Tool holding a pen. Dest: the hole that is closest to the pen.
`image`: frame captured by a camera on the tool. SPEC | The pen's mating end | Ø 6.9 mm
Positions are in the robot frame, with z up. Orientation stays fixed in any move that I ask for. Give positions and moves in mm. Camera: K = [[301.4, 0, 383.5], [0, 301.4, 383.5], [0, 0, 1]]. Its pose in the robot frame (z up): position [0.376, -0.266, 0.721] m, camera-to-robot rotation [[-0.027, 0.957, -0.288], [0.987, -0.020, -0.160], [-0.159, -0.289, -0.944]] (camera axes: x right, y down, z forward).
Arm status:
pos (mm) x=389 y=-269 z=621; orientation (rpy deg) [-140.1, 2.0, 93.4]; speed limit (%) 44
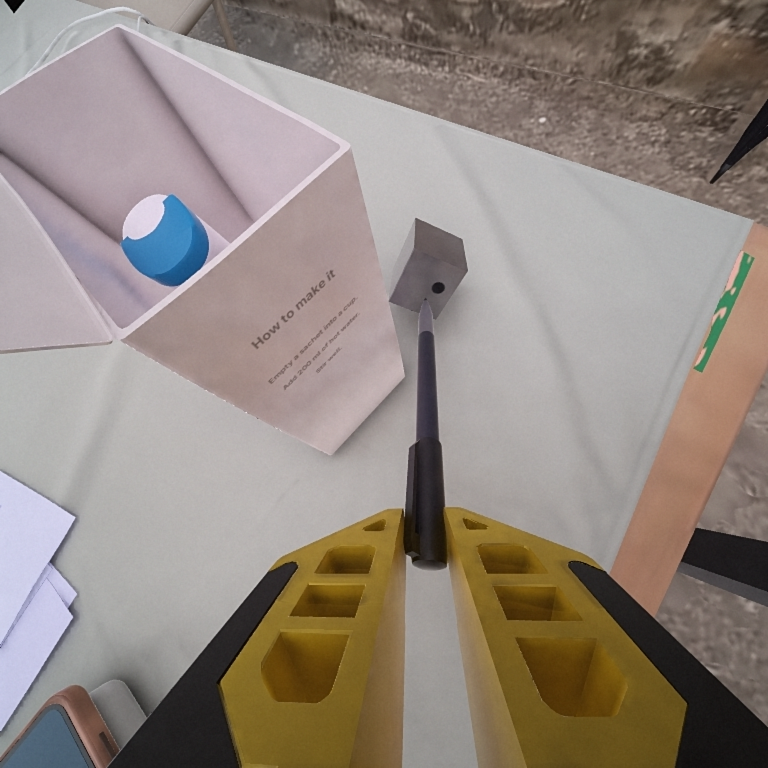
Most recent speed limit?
44%

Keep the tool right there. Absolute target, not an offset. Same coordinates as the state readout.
x=389 y=-269 z=621
